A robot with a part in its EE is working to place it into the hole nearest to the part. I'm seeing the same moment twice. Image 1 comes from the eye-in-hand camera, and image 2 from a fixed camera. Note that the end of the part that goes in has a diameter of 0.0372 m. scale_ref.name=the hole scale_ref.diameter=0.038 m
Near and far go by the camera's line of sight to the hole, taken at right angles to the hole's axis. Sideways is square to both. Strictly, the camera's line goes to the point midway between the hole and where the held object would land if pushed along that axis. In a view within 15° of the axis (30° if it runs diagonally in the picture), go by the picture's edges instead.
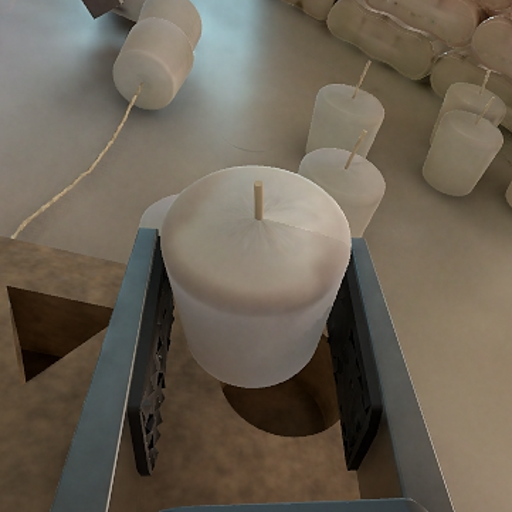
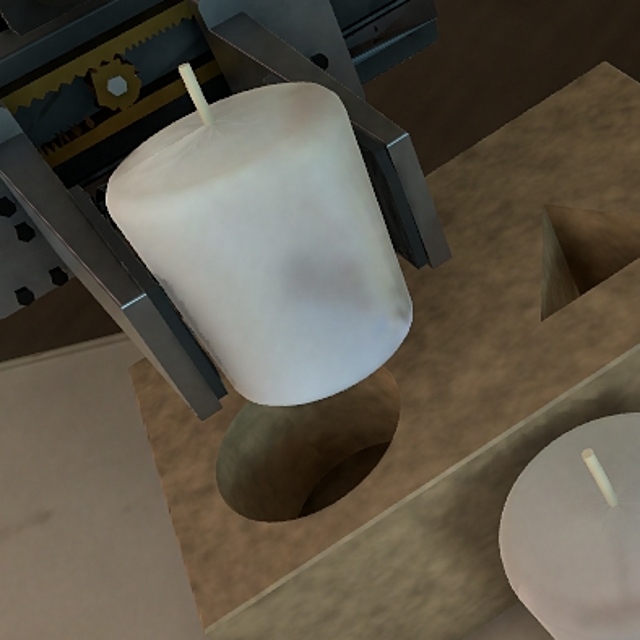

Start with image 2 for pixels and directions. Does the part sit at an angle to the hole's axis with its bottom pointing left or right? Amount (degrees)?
8° left
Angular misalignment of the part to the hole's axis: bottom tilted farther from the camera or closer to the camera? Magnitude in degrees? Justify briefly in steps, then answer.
If it were straight, the part would be seen about 53° from end-on
It's seen about 60° from end-on
Its upper end leans 60 - 53 = 7° farther from the camera, so its bottom points closer to the camera
Answer: 7° closer
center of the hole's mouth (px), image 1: (287, 373)
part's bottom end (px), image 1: (253, 330)
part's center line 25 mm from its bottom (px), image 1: (256, 270)
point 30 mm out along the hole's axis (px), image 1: (314, 303)
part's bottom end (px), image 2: (325, 346)
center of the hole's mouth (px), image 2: (306, 433)
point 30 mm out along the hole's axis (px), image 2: (215, 324)
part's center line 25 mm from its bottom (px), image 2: (261, 222)
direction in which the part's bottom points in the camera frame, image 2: [0.31, 0.73, 0.61]
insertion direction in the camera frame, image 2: [0.36, 0.60, 0.72]
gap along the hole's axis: 14.8 mm
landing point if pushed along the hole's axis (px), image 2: (362, 398)
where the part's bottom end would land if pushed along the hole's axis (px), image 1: (244, 362)
